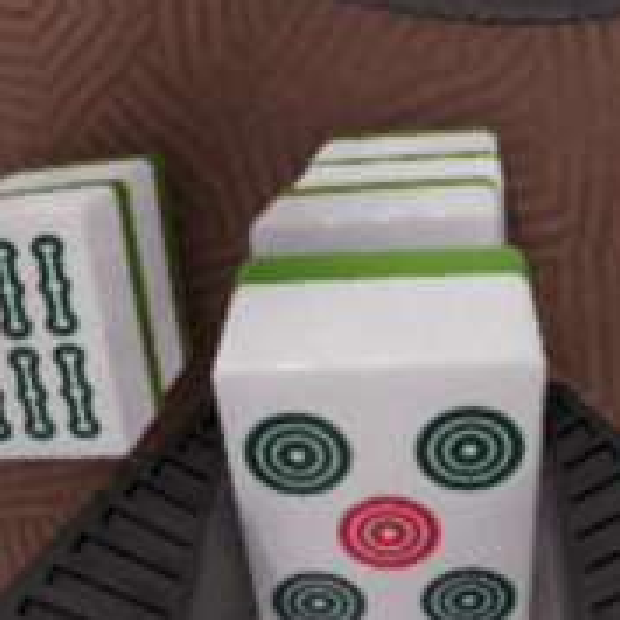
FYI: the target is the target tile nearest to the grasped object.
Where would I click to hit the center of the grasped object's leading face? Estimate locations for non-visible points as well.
[390, 404]

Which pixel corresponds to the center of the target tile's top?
[384, 380]

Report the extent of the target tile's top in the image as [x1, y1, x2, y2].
[244, 207, 511, 528]

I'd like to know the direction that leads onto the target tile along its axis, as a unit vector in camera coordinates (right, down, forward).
[0.14, -0.38, 0.91]

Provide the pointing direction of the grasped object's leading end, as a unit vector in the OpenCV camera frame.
[0.06, -0.59, 0.81]

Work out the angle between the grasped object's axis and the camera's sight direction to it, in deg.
38°

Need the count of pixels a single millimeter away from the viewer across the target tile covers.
6.3

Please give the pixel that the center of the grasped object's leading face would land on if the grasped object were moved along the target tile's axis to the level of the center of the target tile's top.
[396, 379]

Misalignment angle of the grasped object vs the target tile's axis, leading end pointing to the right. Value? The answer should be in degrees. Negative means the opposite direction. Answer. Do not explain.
-7

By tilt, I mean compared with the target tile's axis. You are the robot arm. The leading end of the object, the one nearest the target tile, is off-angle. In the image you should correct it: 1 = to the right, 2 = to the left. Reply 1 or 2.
1

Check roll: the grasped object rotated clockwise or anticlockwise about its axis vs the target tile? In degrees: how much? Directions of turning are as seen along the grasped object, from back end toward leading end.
Clockwise, 2°

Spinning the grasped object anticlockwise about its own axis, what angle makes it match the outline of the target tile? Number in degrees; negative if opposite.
+2

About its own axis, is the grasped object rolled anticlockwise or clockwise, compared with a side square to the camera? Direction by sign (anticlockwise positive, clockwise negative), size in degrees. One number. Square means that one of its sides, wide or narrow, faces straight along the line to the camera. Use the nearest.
+4

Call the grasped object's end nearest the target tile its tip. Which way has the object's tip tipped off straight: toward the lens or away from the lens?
Toward the lens, by 12°.

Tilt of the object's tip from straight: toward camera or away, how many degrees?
Toward, 12°

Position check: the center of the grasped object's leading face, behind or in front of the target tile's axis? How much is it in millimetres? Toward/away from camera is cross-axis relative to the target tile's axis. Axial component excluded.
In front, 0.5 mm

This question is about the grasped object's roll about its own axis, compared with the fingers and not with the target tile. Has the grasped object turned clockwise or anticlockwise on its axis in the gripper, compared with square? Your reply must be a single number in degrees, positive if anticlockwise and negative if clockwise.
0
